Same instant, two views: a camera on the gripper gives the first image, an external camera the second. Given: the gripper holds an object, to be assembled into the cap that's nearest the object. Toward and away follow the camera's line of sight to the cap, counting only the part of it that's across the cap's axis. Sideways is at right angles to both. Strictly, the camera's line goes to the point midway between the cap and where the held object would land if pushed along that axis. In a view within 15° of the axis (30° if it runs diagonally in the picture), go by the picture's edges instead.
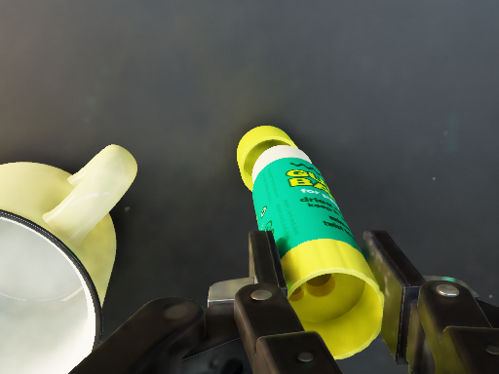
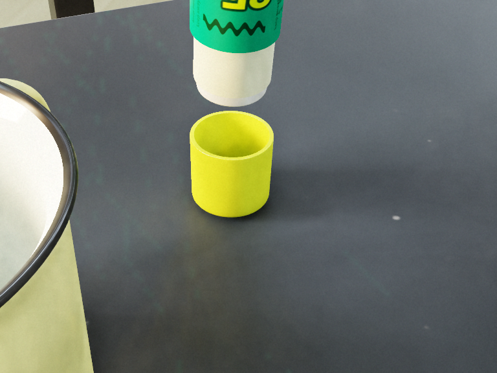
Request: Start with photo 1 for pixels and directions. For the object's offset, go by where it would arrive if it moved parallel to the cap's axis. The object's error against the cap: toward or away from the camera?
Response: Toward
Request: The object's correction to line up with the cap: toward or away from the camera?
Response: Away
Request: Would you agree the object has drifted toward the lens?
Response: Yes
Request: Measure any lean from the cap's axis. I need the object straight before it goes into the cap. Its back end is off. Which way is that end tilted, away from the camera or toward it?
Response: Away from the camera.
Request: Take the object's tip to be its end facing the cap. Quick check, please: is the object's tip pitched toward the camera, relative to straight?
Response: Yes
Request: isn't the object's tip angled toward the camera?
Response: yes
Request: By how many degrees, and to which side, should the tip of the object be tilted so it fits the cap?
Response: 3° to the left
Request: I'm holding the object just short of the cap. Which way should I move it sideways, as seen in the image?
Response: Left.
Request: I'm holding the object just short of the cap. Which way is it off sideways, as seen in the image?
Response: Right.
